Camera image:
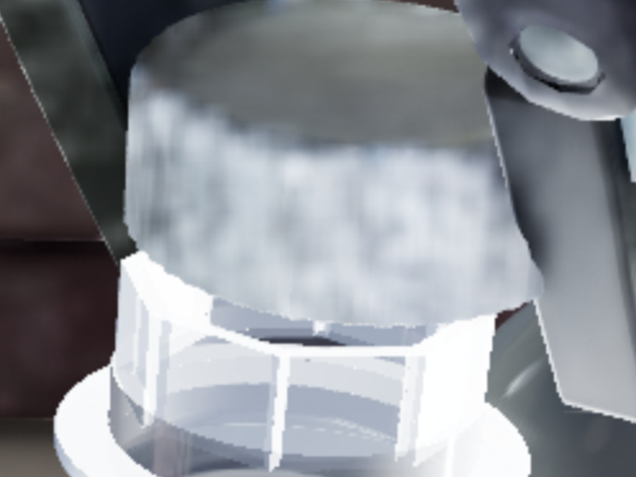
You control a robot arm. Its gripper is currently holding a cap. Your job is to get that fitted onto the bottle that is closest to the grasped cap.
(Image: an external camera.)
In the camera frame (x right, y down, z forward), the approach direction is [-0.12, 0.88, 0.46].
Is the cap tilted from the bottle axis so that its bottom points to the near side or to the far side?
Far side

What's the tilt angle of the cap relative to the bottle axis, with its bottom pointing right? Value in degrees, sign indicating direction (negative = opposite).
1

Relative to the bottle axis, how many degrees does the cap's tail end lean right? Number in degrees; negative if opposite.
-1

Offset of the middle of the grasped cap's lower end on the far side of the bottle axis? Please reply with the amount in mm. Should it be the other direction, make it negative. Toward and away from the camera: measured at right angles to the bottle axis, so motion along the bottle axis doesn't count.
2.7

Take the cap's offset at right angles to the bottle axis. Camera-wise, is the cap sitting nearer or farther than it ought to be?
farther
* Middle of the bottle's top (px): (308, 286)
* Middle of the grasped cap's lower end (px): (352, 231)
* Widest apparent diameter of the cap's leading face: 455 px
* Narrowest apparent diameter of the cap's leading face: 182 px
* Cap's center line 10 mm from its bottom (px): (363, 87)
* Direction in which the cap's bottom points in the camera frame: [-0.10, 0.85, 0.51]
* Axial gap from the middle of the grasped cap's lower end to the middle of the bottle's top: 3.1 mm
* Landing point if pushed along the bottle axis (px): (348, 275)
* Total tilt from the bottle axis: 3°
